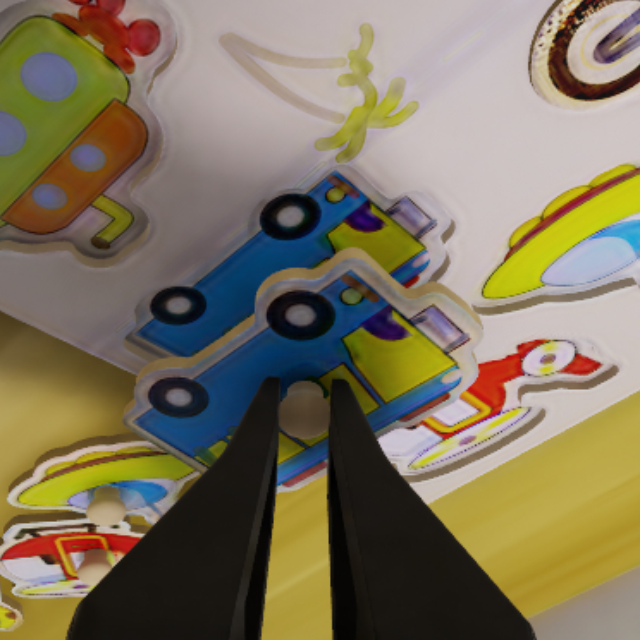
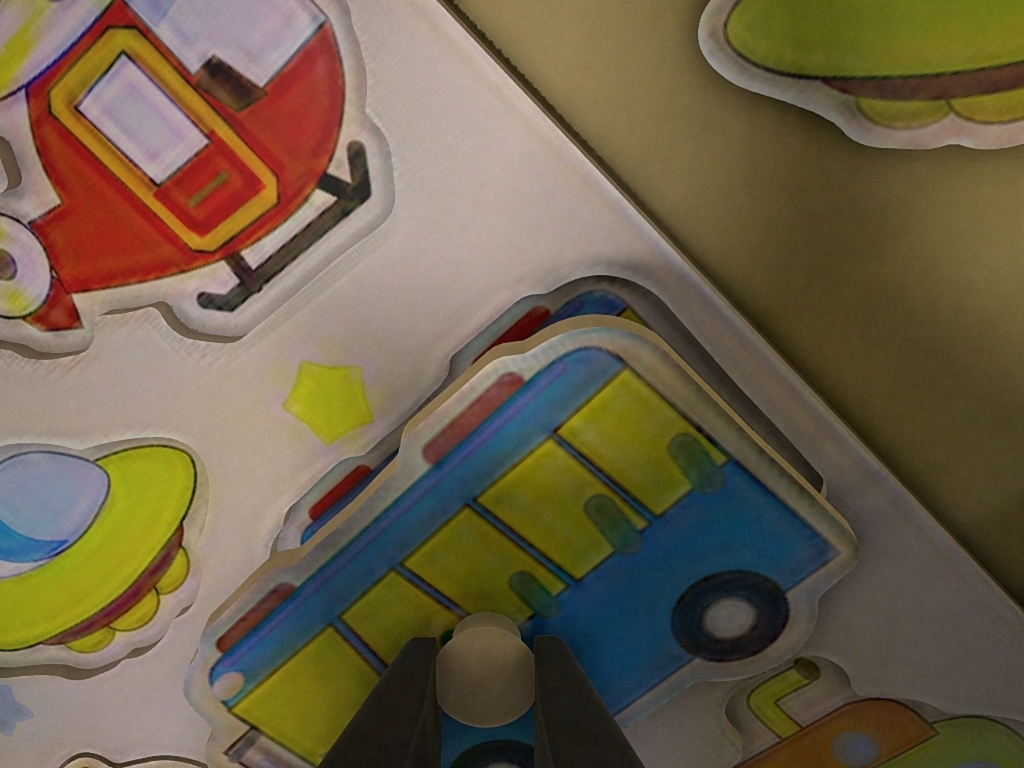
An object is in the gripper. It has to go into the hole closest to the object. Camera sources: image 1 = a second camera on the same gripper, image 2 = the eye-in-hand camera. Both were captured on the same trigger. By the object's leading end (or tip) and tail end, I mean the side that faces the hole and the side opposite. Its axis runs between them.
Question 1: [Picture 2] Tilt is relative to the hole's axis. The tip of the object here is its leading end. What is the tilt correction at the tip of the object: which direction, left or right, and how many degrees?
Right, 11°
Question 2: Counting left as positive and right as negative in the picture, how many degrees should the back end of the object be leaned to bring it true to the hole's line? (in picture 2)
11°
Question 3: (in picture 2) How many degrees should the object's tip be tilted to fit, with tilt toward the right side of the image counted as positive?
11°
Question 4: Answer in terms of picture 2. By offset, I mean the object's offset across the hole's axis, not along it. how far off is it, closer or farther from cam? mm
closer, 3.2 mm
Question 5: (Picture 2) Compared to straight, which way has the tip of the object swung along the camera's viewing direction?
Toward the camera
